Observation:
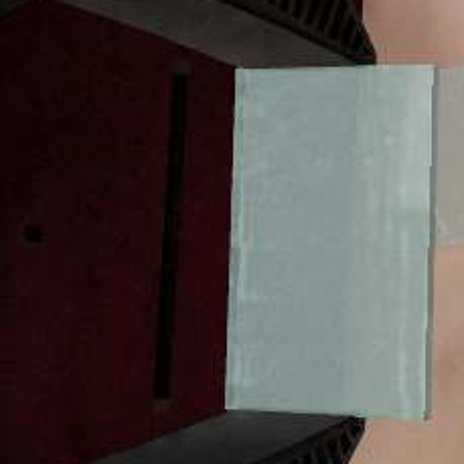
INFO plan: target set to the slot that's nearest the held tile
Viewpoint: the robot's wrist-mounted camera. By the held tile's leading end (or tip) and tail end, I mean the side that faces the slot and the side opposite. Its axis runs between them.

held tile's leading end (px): (235, 237)
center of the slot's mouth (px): (171, 235)
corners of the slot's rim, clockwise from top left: (172, 71), (189, 74), (170, 397), (153, 401)
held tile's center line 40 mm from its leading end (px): (411, 241)
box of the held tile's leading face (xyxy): [225, 68, 244, 409]
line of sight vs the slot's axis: 46°
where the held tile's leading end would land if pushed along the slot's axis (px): (151, 233)
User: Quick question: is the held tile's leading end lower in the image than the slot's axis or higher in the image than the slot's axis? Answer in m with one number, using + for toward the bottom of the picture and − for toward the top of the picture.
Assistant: -0.0001
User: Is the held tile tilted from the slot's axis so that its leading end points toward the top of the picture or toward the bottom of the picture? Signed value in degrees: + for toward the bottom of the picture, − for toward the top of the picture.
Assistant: 1
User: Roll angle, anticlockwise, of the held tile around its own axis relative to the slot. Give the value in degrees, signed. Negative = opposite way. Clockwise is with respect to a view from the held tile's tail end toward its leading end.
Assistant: 1
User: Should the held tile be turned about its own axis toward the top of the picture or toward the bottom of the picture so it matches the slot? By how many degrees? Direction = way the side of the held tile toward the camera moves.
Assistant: up, 1°
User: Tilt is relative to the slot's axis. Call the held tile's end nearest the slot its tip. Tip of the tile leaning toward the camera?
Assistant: Yes
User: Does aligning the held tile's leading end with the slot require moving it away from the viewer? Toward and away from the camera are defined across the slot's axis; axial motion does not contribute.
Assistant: yes
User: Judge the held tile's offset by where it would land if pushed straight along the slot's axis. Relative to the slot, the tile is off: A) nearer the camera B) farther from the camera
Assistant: A
